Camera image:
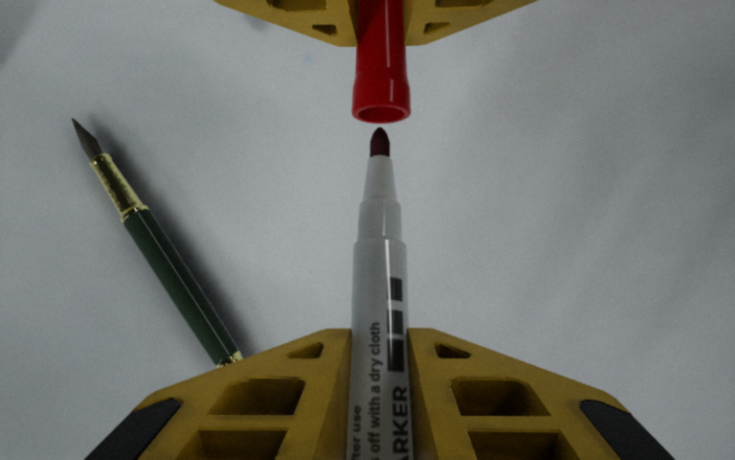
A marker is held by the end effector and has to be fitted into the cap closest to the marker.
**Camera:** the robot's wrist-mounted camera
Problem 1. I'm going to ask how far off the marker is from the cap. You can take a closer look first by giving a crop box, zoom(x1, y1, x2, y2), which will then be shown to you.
zoom(310, 60, 480, 230)
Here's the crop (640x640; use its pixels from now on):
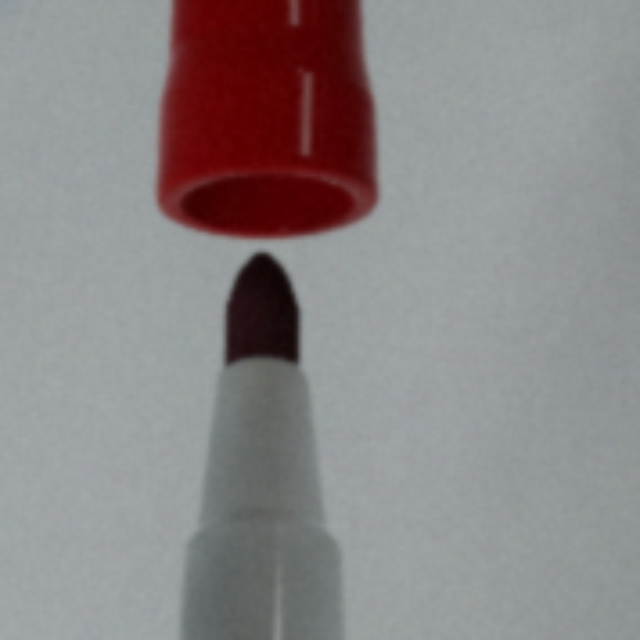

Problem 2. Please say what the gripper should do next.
Swing the marker's tail end 16° away from the camera, pivoting on its leading end. Then push it straight in.

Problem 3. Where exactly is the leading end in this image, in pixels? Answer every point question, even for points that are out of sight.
(262, 256)

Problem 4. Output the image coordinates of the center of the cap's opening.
(267, 205)

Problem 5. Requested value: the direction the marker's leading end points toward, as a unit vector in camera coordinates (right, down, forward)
[0.01, -0.93, 0.37]

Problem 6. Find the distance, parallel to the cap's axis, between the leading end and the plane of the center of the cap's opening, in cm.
0.34 cm

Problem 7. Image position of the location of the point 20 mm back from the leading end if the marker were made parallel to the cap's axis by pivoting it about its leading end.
(261, 579)

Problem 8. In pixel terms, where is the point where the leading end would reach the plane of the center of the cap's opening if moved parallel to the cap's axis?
(262, 202)
